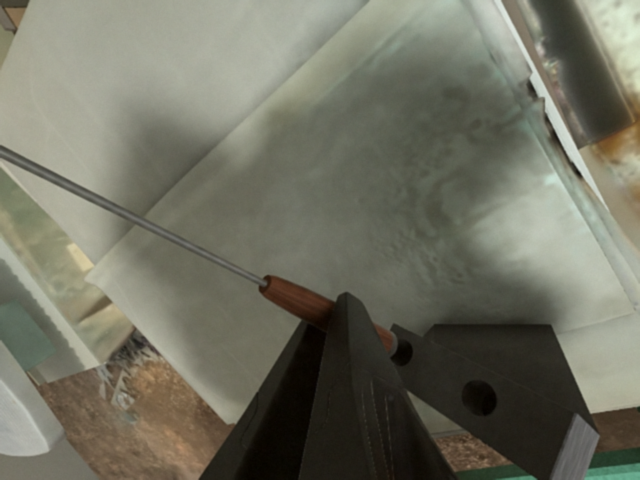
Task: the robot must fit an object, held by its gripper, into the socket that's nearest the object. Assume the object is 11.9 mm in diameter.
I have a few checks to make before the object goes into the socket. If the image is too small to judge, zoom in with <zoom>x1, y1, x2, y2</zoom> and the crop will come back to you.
<zoom>340, 300, 440, 400</zoom>
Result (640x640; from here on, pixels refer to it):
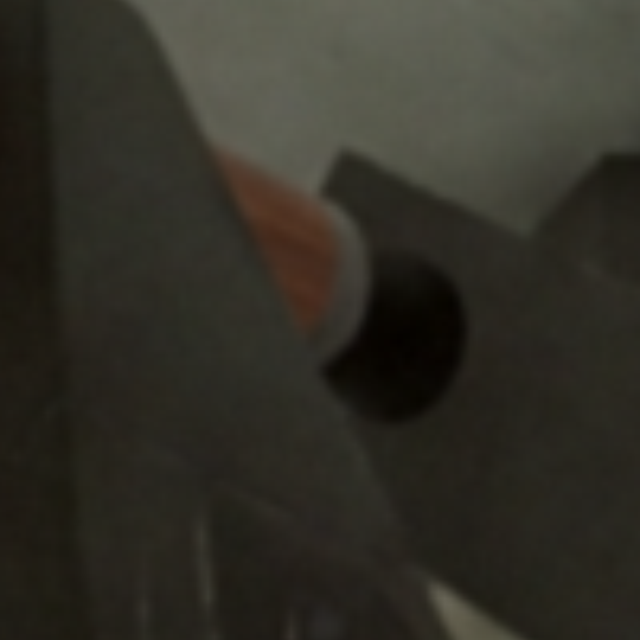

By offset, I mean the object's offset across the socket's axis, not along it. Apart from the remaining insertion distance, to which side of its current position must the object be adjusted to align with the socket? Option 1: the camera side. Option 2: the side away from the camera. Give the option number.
2
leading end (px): (307, 292)
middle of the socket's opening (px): (387, 336)
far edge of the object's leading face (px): (247, 256)
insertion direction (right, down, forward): [0.65, 0.50, 0.57]
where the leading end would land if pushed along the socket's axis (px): (429, 365)
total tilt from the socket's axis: 3°
